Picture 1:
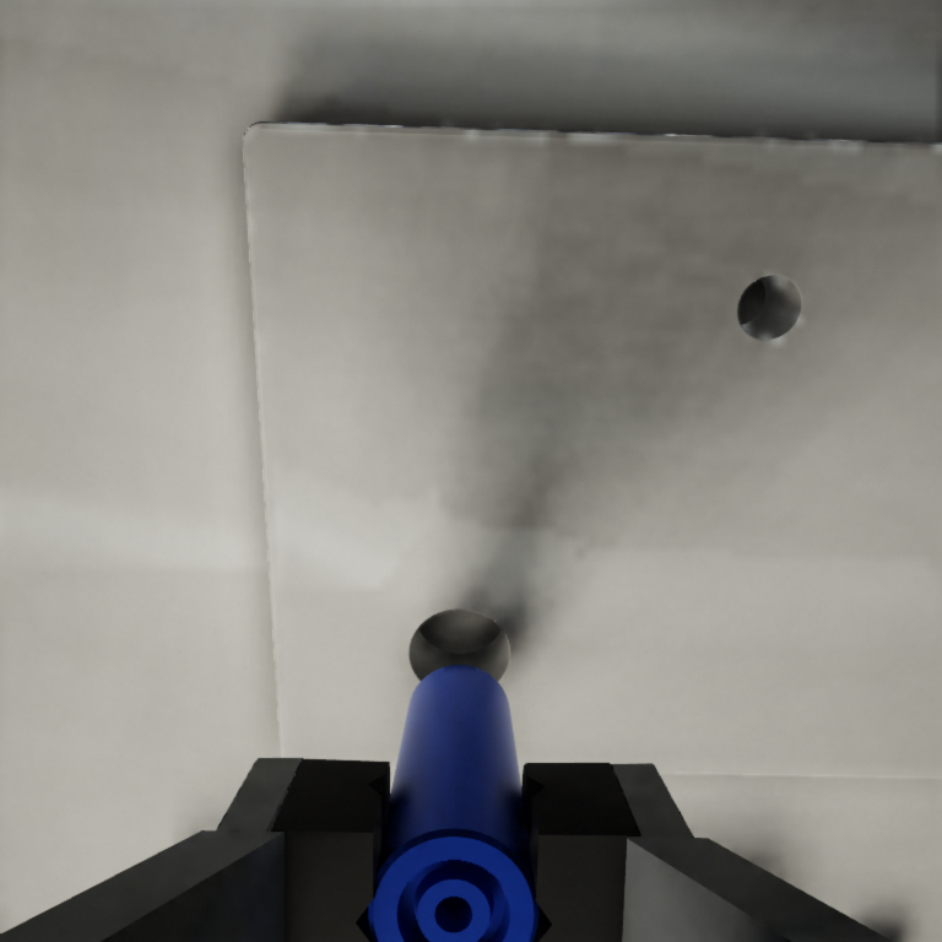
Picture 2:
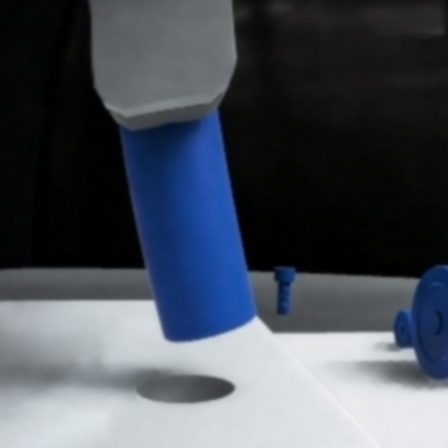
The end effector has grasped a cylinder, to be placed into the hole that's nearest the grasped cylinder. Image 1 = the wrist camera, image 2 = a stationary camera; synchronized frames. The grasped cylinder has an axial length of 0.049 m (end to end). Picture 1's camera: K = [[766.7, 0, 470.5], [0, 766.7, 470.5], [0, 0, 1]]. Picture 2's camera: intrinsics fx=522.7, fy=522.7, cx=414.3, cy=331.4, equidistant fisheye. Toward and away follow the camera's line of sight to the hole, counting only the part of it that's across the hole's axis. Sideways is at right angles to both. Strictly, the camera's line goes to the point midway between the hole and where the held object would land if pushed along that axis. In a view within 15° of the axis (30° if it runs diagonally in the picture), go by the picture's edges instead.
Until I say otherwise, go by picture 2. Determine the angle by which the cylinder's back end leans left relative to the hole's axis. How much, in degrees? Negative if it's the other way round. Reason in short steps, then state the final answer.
Leading end at [210, 327]
30 mm back along its center line: [172, 146]
If it were straight, that would be at [220, 143]
The difference has a component of 46.8 px left
At about 6.09 px/mm, that's 46.8 / 6.09 = 7.7 mm
Its back end leans asin(7.7 / 30) = 15° that way, so its leading end points right
=> 15
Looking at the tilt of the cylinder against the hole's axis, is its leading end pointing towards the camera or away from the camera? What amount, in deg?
Away, 1°
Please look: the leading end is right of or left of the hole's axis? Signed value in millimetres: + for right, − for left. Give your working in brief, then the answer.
Leading end at [210, 327], hole at [185, 387]
Gap along the axis ≈ 10.0 mm
Pushed straight in, it lands at [211, 386]
Its miss has a component of 26.2 px right
Scale that way ≈ 5.82 px/mm
Offset = 26.2 / 5.82 = 4.5 mm
=> 4.5
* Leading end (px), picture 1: [459, 713]
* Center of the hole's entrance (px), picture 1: [459, 654]
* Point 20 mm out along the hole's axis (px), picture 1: [458, 730]
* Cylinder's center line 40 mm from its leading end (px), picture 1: [455, 858]
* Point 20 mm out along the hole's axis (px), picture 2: [184, 266]
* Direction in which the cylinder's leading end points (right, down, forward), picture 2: [0.16, 0.95, 0.28]
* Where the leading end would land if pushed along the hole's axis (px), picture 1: [459, 677]
